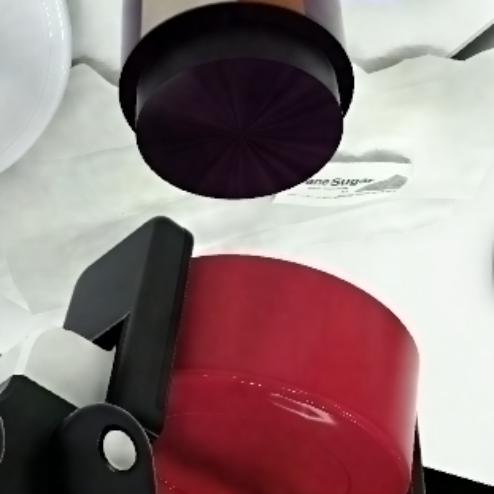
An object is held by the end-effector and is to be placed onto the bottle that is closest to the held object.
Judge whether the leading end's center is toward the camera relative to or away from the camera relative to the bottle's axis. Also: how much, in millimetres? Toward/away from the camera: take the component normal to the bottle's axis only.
2.4 mm toward

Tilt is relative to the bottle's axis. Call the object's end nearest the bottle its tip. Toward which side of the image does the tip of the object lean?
Right

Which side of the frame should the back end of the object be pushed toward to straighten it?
Right

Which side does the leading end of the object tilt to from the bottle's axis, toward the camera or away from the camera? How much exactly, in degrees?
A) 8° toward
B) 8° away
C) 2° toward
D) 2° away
D
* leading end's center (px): x=267, y=347
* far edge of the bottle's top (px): x=245, y=199
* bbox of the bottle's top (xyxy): [137, 57, 342, 198]
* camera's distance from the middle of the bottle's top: 18.3 cm
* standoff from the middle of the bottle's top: 49.8 mm
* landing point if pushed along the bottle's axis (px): x=249, y=125
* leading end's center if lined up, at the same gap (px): x=256, y=355
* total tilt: 15°
